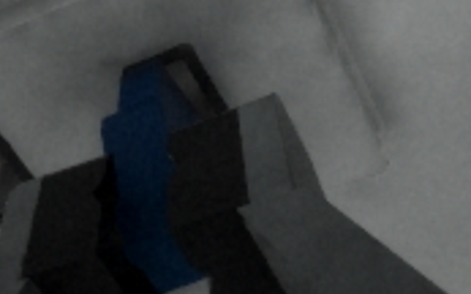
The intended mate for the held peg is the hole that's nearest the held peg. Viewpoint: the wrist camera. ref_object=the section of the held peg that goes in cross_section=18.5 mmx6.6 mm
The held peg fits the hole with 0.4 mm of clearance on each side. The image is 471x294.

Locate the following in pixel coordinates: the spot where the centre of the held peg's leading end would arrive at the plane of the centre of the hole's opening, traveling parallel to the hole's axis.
[170, 103]

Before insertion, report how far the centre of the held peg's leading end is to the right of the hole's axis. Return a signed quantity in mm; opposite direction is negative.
-2.9

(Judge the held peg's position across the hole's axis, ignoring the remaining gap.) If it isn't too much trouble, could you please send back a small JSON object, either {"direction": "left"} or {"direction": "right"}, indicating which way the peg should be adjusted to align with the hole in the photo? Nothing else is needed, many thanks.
{"direction": "right"}

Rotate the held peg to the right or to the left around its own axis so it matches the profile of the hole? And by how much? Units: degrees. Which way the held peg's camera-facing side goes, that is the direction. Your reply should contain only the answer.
4° right

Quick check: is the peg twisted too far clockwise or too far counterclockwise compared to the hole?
counterclockwise

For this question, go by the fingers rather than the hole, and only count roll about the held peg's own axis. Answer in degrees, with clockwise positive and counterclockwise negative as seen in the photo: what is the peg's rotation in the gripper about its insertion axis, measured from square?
-5°

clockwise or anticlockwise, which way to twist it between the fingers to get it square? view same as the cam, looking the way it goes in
clockwise

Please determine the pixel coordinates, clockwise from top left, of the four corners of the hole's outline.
[139, 75], [183, 58], [235, 147], [193, 162]

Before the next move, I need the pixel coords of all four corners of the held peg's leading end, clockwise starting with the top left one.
[120, 75], [157, 57], [217, 137], [181, 153]

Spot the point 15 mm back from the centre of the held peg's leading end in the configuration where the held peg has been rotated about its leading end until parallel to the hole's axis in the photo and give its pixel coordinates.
[168, 183]

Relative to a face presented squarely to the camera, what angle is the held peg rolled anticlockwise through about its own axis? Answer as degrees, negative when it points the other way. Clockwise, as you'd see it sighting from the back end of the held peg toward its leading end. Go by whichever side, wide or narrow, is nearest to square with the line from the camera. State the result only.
+30

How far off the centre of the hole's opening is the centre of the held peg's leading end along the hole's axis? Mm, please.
0.8 mm

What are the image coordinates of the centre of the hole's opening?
[188, 112]

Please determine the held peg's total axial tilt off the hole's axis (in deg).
2
